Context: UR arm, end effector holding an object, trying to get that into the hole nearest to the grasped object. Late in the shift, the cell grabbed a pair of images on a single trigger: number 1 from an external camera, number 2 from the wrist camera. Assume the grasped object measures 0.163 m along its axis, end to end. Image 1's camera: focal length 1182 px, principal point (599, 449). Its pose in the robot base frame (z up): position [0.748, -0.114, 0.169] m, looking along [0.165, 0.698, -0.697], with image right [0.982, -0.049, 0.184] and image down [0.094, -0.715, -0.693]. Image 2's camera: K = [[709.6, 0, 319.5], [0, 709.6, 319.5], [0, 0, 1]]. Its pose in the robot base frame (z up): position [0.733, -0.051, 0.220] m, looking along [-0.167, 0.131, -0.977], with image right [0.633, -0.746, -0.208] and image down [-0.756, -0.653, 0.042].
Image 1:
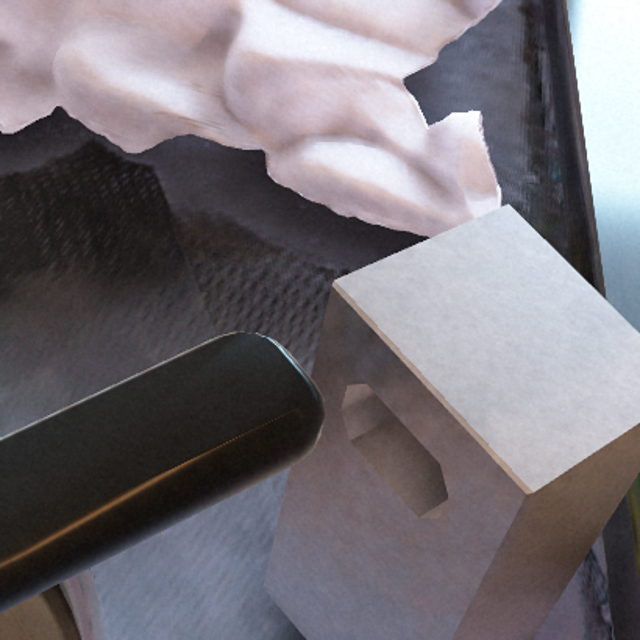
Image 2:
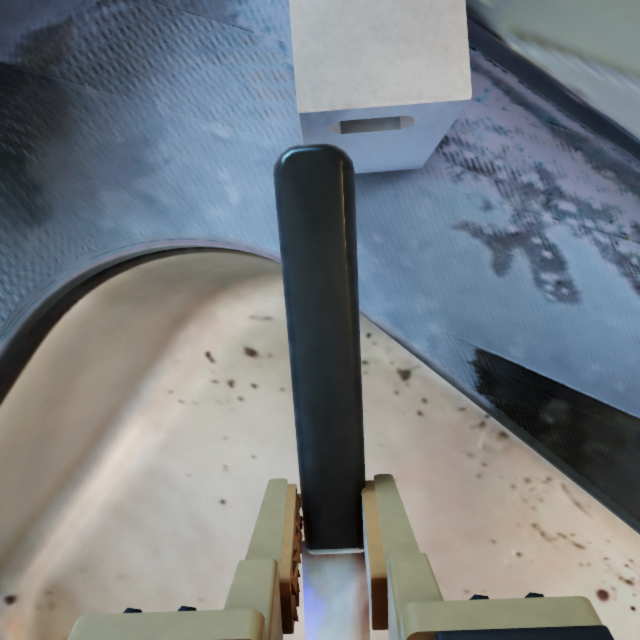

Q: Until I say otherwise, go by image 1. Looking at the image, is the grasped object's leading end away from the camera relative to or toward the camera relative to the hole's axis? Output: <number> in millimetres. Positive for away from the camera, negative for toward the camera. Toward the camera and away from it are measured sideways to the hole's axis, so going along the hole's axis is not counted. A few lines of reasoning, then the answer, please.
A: Image 1: leading end at (299, 377), hole at (393, 452)
Image 2: leading end at (311, 146), hole at (372, 125)
Let g be the gap along the axis, d the offset away from image 1's camera, and s the offset downward in image 1
s ≈ -13.3 mm
In image 1 it looks 5.2 mm out along the axis: 0.87 g + 0.48 d + 0.02 s = 5.2
In image 2 it looks -13.6 mm across the axis (right is positive): -0.51 d + 0.86 s = -13.6
Solving: g = 3.9 mm, d = 4.2 mm
So: 4.2
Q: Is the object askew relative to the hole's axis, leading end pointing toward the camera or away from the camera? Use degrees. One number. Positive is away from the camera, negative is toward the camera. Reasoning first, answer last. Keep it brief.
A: Leading end at (299, 377)
30 mm back along its center line: (69, 489)
If it were straight, that would be at (71, 489)
The difference has a component of 2.2 px away from the camera
At about 2.74 px/mm, that's 2.2 / 2.74 = 0.8 mm
Its tail end leans asin(0.8 / 30) = 2° that way, so its leading end points toward the camera
So: -2
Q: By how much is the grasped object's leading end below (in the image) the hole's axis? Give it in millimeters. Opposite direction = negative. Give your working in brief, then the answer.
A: Leading end at (299, 377), hole at (393, 452)
Gap along the axis ≈ 3.9 mm
Pushed straight in, it lands at (325, 365)
Its miss has a component of 108.2 px up in the image
Scale that way ≈ 8.12 px/mm
Offset = 108.2 / 8.12 = 13.3 mm
So: -13.3
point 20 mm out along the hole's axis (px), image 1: (257, 529)
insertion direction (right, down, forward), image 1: [0.66, -0.44, 0.61]
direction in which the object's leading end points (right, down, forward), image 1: [0.68, -0.44, 0.59]
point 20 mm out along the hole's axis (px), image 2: (379, 215)
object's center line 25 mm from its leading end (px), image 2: (318, 260)
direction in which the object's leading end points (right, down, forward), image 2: [-0.06, -1.00, -0.05]
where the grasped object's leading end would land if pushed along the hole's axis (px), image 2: (310, 127)
